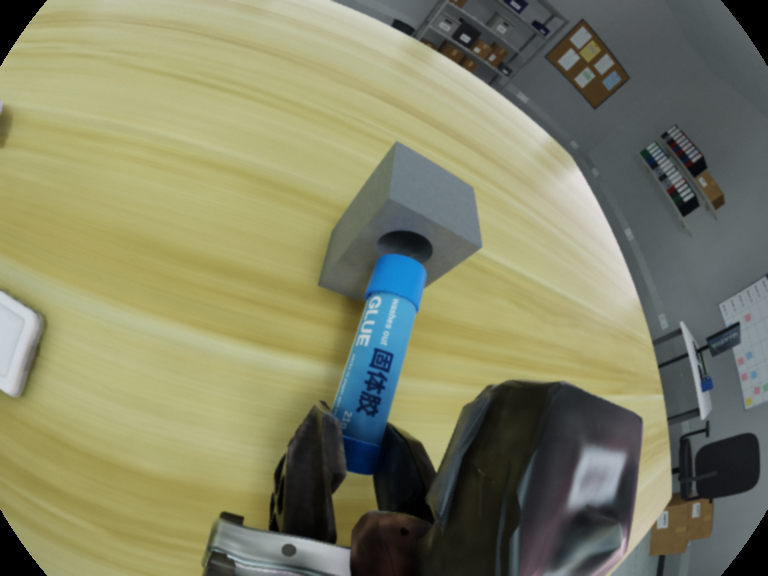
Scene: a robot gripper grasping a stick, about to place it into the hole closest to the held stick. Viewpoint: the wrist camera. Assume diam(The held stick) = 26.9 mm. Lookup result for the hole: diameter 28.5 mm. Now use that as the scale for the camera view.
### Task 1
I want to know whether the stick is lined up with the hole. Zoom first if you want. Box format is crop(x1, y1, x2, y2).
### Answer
crop(220, 170, 530, 480)
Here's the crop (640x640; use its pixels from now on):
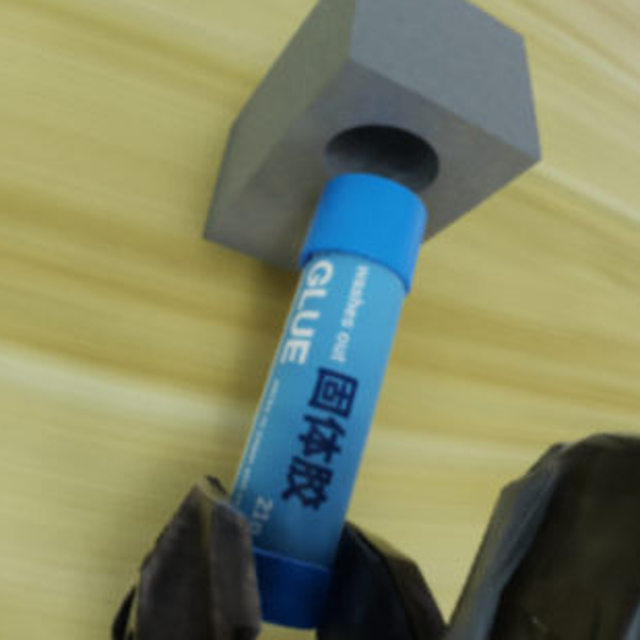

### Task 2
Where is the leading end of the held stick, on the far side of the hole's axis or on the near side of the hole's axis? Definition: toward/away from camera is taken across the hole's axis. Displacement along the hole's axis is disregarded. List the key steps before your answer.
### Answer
Leading end at (374, 204), hole at (380, 164)
Gap along the axis ≈ 5.7 mm
Pushed straight in, it lands at (376, 186)
Its miss has a component of 21.6 px to the far side
Scale that way ≈ 2.53 px/mm
Offset = 21.6 / 2.53 = 8.5 mm
Answer: far side

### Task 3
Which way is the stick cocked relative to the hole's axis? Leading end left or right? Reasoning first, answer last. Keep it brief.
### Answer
Leading end at (374, 204)
50 mm back along its center line: (318, 397)
If it were straight, that would be at (358, 399)
The difference has a component of 40.7 px left
At about 4.74 px/mm, that's 40.7 / 4.74 = 8.6 mm
Its tail end leans asin(8.6 / 50) = 10° that way, so its leading end points right
Answer: right

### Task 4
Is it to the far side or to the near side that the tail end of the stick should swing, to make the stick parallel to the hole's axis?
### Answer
near side

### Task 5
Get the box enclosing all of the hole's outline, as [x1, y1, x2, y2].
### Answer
[321, 124, 439, 199]

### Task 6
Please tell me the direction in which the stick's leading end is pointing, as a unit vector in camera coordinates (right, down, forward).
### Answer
[0.27, -0.85, 0.45]

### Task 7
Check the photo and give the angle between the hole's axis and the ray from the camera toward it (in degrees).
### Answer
50 deg
